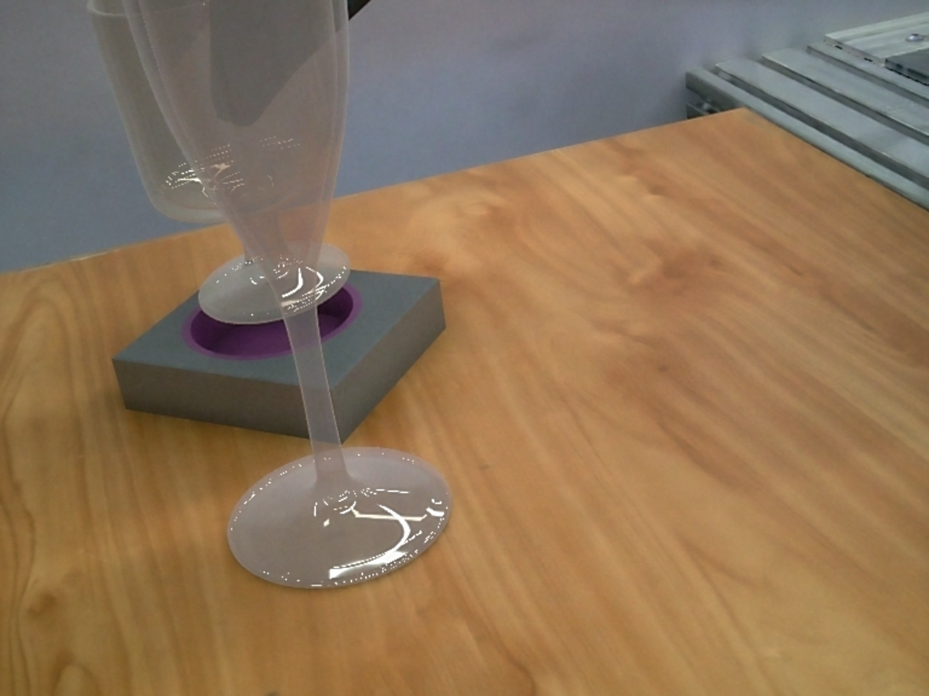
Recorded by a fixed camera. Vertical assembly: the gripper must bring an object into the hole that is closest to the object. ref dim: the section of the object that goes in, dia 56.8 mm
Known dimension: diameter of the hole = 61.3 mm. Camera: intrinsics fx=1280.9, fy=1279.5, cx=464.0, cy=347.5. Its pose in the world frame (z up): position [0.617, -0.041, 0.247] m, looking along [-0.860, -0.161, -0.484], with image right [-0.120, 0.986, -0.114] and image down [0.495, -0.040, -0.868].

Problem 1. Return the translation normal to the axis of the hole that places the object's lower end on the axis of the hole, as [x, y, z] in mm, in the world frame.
[0.2, -3.7, 0.0]
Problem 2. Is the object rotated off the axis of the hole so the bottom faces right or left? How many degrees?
Right, 4°
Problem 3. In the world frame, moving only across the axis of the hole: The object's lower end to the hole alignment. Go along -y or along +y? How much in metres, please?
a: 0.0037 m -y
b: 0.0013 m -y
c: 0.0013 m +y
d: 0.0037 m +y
a
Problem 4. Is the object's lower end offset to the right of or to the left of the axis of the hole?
Right
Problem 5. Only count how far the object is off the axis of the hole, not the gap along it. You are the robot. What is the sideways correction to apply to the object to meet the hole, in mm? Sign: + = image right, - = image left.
-3.6 mm
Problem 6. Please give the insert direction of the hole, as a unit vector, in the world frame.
[0.00, 0.00, -1.00]
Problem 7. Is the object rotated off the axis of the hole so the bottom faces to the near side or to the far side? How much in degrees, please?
Far side, 1°
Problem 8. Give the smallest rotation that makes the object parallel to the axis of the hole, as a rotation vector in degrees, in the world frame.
[-3, -2, 0]
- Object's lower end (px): [276, 286]
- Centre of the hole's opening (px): [272, 314]
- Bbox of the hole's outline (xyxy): [190, 277, 353, 355]
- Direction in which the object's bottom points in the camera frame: [0.18, 0.84, 0.51]
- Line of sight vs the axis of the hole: 64°
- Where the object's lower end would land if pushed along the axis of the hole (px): [281, 314]
